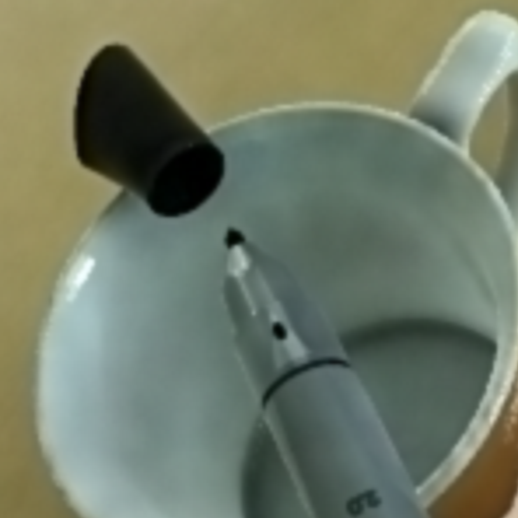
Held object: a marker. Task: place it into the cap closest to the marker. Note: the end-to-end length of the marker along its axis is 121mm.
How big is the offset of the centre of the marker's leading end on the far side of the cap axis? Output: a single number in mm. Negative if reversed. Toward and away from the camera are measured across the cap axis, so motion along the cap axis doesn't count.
-2.1
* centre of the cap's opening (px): [186, 180]
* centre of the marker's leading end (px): [227, 226]
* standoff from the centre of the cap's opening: 16.3 mm
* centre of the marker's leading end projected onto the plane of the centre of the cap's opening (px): [181, 174]
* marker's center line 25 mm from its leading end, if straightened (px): [309, 318]
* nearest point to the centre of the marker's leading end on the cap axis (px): [232, 232]
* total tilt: 12°
